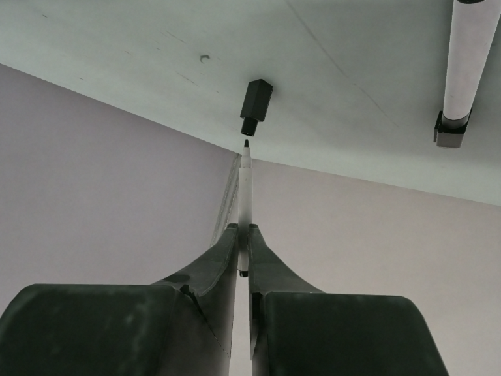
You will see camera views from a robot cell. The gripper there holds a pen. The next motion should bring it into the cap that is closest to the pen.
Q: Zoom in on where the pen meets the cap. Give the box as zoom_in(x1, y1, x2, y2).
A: zoom_in(170, 100, 270, 200)
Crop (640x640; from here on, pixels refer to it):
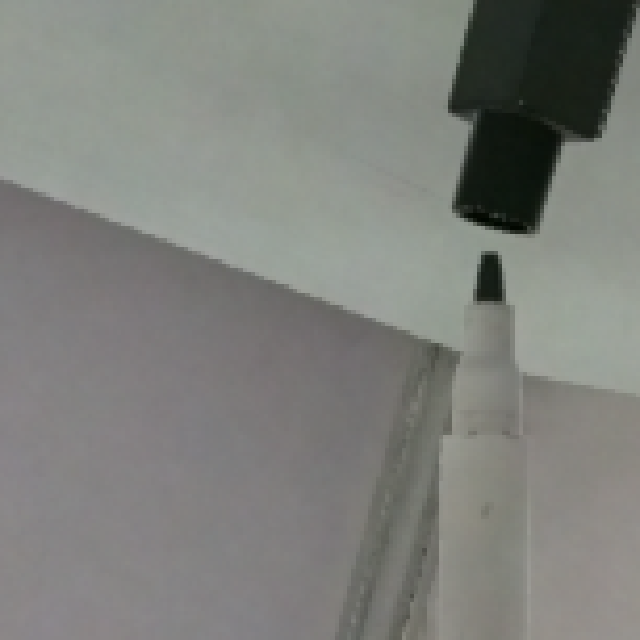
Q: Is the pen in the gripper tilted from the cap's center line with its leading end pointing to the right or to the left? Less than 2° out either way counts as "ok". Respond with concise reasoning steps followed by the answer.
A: Leading end at (490, 252)
30 mm back along its center line: (484, 553)
If it were straight, that would be at (412, 543)
The difference has a component of 72.7 px to the right
At about 9.96 px/mm, that's 72.7 / 9.96 = 7.3 mm
Its tail end leans asin(7.3 / 30) = 14° that way, so its leading end points to the left
Answer: left
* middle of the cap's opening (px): (493, 222)
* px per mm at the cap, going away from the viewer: 1.8
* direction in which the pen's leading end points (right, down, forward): [0.02, -1.00, -0.06]
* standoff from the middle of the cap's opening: 3.4 mm
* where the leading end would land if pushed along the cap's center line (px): (499, 219)
